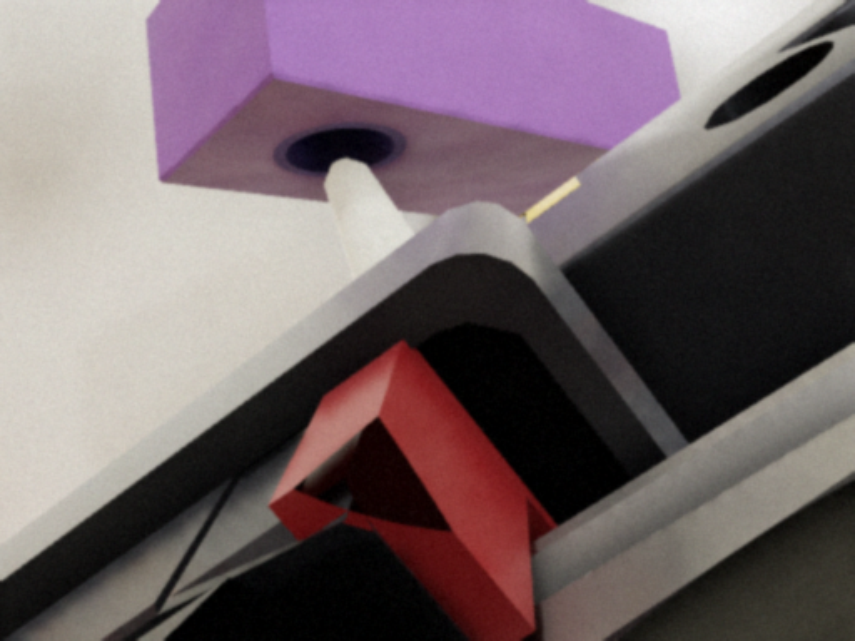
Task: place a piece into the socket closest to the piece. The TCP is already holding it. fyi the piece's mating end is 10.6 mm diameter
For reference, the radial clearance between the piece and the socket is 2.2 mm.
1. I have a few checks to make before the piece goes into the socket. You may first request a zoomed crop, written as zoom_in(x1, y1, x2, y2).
zoom_in(220, 90, 440, 310)
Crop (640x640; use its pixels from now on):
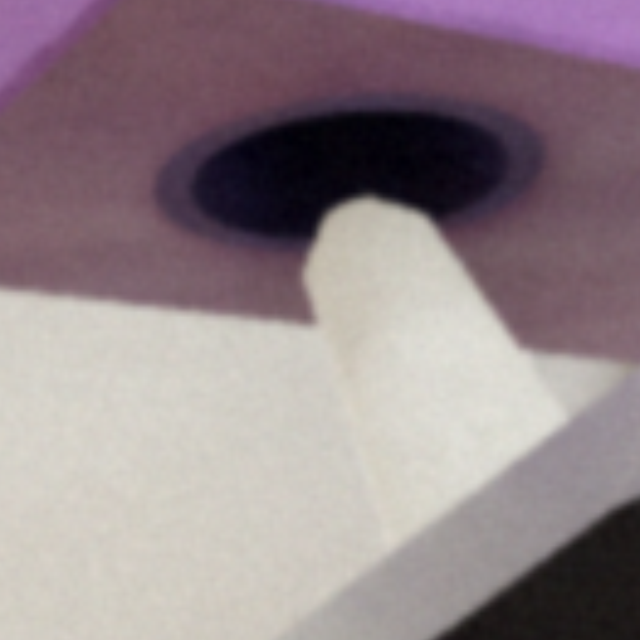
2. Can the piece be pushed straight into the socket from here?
No. Tilt the piece's back end 18° left and 4° away from the camera, pivoting on its leading end. Then guide it straight in.
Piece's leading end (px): (349, 215)
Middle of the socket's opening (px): (351, 178)
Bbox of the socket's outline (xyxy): [191, 109, 509, 238]
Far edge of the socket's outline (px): (358, 237)
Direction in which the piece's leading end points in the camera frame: [-0.43, -0.87, 0.23]
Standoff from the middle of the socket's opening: 2 mm
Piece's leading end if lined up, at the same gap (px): (356, 217)
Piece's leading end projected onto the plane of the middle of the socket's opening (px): (344, 176)
